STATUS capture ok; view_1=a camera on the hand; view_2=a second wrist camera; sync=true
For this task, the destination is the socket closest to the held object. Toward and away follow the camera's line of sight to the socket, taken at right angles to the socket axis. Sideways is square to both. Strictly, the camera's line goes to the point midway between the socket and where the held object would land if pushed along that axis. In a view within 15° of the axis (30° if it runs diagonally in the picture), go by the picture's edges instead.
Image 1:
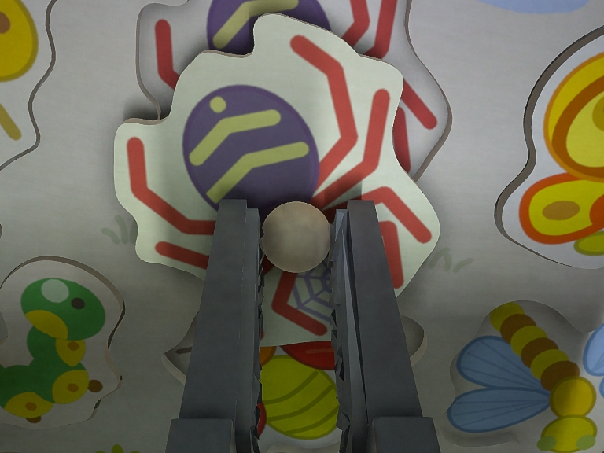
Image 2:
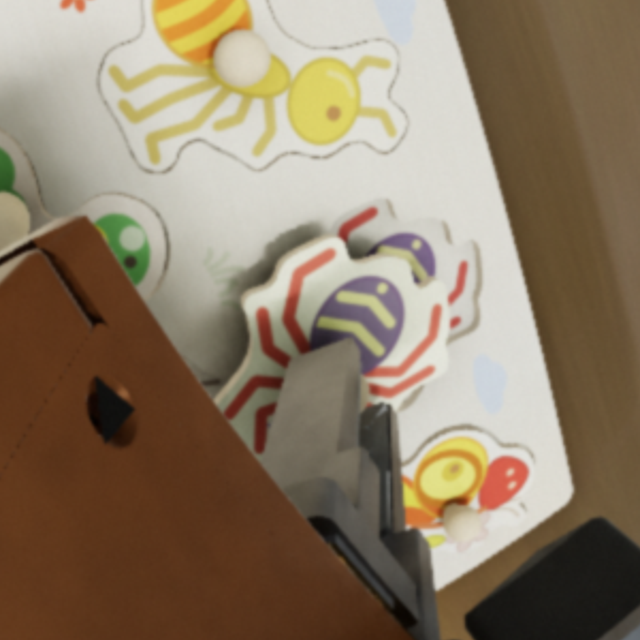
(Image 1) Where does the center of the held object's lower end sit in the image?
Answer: (285, 195)

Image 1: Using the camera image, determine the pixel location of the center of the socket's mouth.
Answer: (303, 89)

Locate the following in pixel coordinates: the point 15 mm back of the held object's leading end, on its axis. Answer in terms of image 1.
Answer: (287, 227)

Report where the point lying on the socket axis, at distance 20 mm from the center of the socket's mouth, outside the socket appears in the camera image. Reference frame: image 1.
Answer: (309, 116)

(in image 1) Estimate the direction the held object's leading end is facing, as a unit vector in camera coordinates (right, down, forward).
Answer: [-0.04, -0.41, 0.91]

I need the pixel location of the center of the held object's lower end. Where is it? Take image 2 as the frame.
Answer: (336, 360)

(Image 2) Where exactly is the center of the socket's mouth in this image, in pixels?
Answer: (384, 318)

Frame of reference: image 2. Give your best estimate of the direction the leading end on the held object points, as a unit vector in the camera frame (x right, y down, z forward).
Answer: [-0.43, -0.20, 0.88]

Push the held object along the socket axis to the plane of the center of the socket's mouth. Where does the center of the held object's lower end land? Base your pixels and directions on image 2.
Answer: (323, 344)

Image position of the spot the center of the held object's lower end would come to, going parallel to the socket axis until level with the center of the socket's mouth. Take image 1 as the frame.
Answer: (284, 176)

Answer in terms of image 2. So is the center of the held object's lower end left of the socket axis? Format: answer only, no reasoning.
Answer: yes

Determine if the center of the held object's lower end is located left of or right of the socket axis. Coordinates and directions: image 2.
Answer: left

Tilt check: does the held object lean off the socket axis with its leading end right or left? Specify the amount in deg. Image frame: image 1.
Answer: 0°
